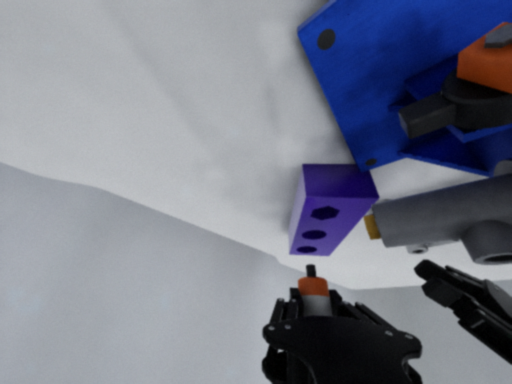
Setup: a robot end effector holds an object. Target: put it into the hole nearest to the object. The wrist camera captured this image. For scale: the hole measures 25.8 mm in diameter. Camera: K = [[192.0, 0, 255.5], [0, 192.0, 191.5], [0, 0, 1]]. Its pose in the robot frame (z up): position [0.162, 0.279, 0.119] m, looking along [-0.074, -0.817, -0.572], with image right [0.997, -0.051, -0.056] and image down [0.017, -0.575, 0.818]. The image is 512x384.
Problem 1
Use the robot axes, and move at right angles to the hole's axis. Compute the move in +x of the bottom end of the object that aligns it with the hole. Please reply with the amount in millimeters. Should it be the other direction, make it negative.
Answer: +7.1

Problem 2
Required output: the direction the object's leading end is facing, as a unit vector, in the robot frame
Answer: [0.00, -0.01, -1.00]

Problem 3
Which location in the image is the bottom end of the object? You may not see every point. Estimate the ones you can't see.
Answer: [310, 265]

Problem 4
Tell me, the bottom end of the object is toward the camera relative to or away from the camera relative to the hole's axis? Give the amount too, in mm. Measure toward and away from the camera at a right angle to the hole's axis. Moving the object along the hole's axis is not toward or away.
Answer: Unclear from this view: somewhere between 6.0 mm toward and 6.0 mm away. I'd look again from closer, or from another side.

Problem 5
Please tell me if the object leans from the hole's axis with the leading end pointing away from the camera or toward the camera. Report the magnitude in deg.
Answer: 0 degrees

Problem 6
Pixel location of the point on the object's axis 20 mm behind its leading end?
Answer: [312, 287]

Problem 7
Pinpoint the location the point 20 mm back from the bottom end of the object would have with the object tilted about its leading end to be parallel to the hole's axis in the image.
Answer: [312, 287]

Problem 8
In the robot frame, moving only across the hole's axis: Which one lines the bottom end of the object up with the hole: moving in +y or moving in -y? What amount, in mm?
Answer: Unclear from this view: somewhere between 4.0 mm -y and 7.0 mm +y. I'd look again from closer, or from another side.

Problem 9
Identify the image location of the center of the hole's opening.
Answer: [313, 235]

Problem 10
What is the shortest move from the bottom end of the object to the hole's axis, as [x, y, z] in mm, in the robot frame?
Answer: [7.1, -0.4, 0.0]
